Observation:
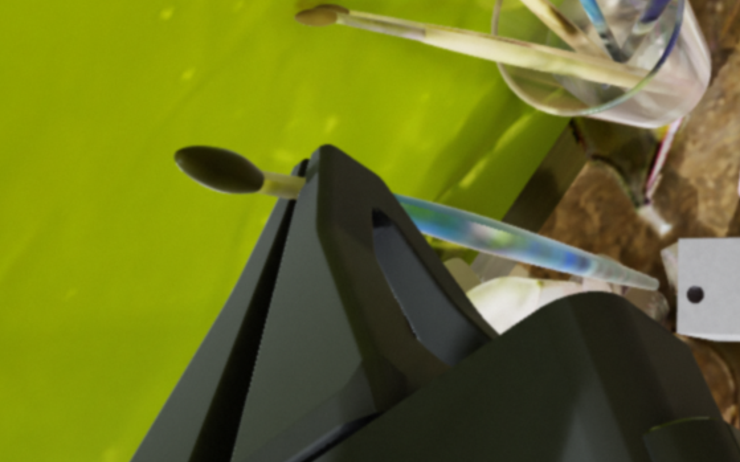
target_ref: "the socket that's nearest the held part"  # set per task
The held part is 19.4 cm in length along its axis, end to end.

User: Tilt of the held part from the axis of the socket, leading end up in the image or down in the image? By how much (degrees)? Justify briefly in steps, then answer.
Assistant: Leading end at (653, 284)
50 mm back along its center line: (590, 267)
If it were straight, that would be at (587, 264)
The difference has a component of 1.6 px down in the image
At about 3.89 px/mm, that's 1.6 / 3.89 = 0.4 mm
Its tail end leans asin(0.4 / 50) = 0° that way
Final answer: 0°
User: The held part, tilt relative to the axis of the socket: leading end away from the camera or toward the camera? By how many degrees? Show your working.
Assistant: If it were straight, the held part would be seen about 21° from end-on
It's seen about 20° from end-on
Its tail end leans 21 - 20 = 1° toward the camera, so its leading end points away from the camera
Final answer: 1° away
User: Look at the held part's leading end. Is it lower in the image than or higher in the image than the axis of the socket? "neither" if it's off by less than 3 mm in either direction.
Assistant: neither
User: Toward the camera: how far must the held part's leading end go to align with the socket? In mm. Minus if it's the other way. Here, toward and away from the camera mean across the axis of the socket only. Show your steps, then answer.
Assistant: Leading end at (653, 284), socket at (695, 294)
Gap along the axis ≈ 49.6 mm
Pushed straight in, it lands at (703, 299)
Its miss has a component of 9.2 px toward the camera
Scale that way ≈ 2.82 px/mm
Offset = 9.2 / 2.82 = 3.3 mm
Final answer: -3.3
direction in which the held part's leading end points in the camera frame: [0.44, 0.21, 0.87]
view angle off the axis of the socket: 18°
